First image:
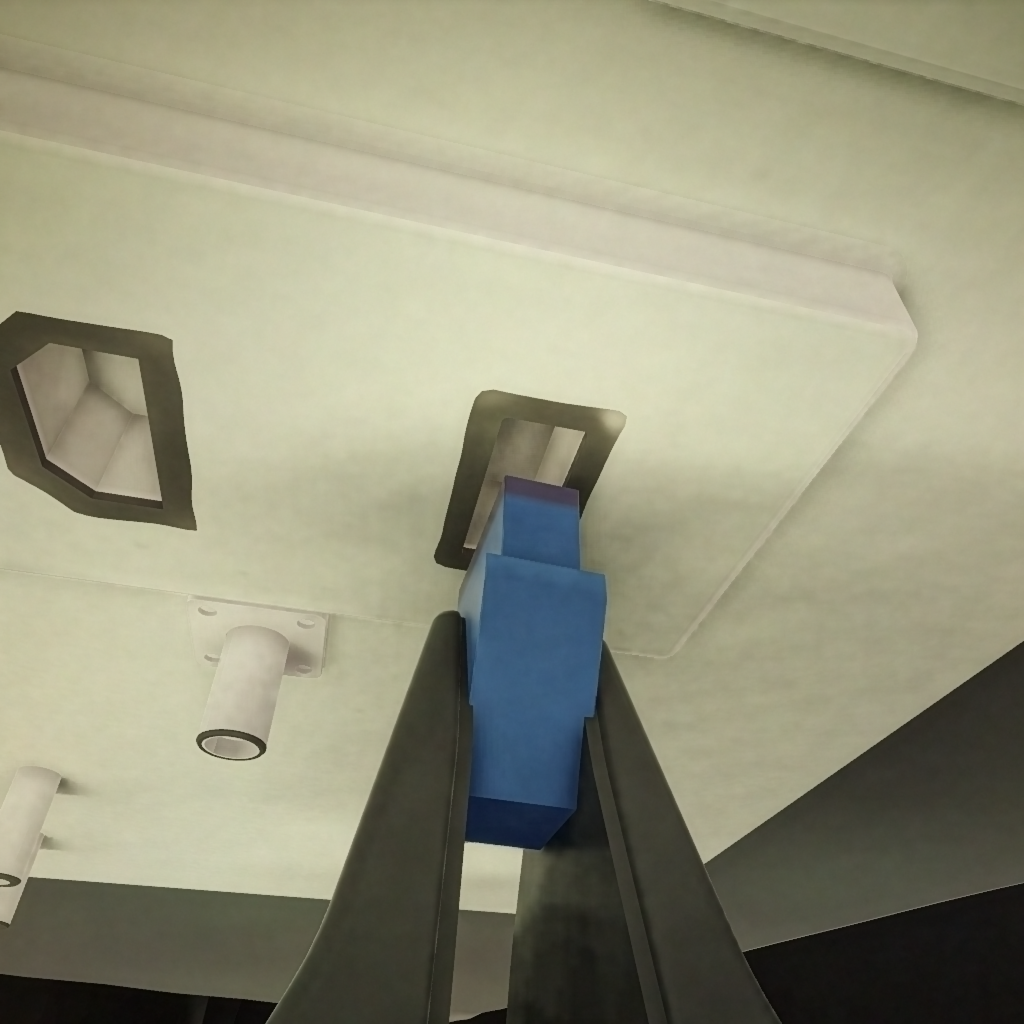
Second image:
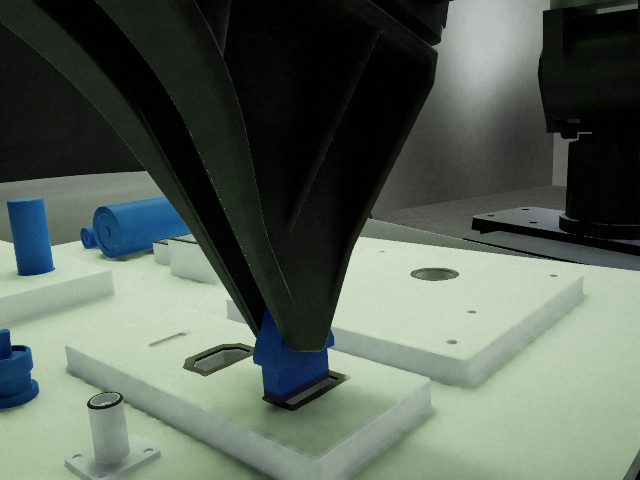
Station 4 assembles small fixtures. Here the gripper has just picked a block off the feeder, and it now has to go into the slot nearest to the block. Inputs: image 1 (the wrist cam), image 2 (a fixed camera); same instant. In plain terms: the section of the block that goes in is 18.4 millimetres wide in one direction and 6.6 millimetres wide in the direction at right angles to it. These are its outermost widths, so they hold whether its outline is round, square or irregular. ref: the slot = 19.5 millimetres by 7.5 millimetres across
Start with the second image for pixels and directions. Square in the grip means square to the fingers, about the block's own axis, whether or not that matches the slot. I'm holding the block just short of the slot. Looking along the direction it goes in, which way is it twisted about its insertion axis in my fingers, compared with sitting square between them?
Clockwise
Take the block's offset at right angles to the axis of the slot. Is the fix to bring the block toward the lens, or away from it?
Away from the lens, 3 mm.
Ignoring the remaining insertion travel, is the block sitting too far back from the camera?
No.
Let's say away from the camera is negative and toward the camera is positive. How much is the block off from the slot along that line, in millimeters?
+3 mm
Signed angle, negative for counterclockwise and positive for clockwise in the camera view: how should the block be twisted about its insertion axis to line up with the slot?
-2.1°
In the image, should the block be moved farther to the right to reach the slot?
Yes
